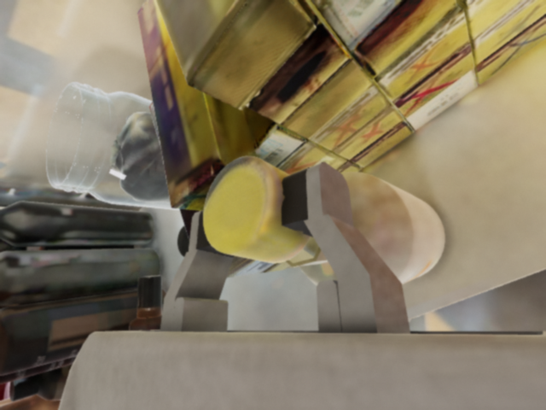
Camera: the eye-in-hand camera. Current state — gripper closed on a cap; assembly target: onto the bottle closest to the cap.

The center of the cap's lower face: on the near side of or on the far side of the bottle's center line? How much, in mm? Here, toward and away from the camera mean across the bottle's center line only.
3 mm to the far side

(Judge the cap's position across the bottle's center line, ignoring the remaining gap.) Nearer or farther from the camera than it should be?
farther

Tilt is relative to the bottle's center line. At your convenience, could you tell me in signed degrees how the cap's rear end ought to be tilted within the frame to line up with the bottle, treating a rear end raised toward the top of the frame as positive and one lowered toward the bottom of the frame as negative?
-10°

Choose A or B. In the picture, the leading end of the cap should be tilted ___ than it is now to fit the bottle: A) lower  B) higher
B

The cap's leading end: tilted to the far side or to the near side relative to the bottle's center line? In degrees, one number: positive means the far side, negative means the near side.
-3
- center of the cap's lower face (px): (280, 219)
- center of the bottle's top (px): (296, 231)
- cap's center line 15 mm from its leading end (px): (253, 209)
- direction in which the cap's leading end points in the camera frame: [0.64, 0.27, 0.72]

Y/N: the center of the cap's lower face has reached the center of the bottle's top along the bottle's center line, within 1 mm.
no
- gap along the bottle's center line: 7 mm
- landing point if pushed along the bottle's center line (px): (291, 220)
